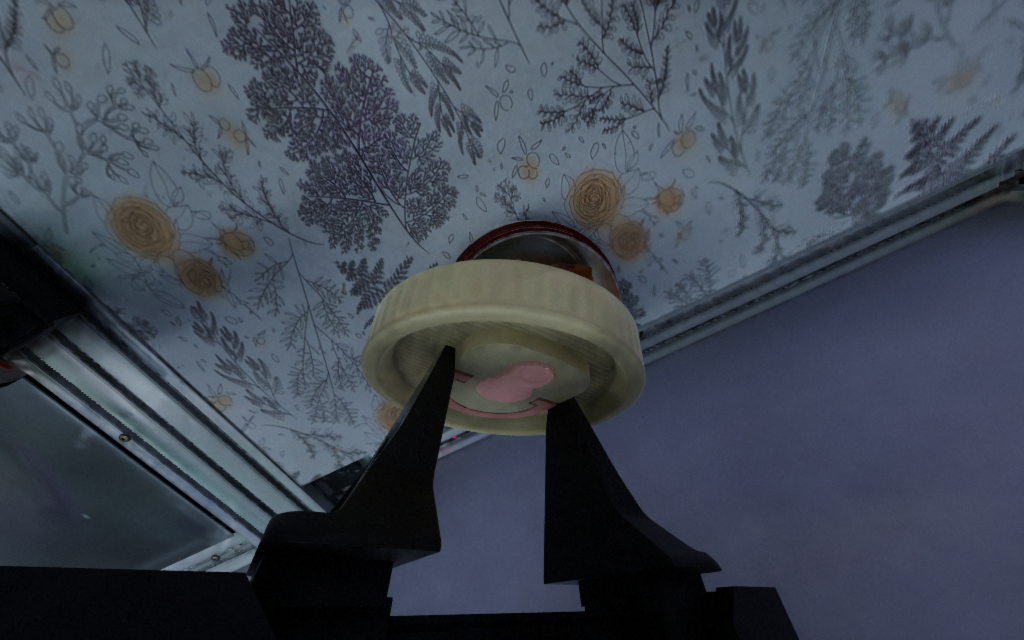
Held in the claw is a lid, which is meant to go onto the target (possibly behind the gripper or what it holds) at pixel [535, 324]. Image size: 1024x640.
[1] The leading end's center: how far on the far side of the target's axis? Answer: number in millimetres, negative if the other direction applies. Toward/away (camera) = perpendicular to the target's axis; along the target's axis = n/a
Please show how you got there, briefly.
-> Leading end at [505, 353], target at [535, 324]
Gap along the axis ≈ 42.7 mm
Pushed straight on, it lands at [501, 320]
Its miss has a component of 12.8 px towards the camera
Scale that way ≈ 1.53 px/mm
Offset = 12.8 / 1.53 = 8.4 mm
Answer: -8.4
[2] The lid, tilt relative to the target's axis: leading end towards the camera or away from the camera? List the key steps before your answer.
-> Leading end at [505, 353]
20 mm back along its center line: [502, 393]
If it were straight, that would be at [508, 376]
The difference has a component of 19.3 px away from the camera
At about 2.03 px/mm, that's 19.3 / 2.03 = 9.5 mm
Its back end leans asin(9.5 / 20) = 28° that way, so its leading end points towards the camera
Answer: towards
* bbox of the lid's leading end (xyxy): [375, 258, 638, 403]
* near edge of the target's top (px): [513, 234]
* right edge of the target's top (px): [623, 300]
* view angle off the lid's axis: 59 deg
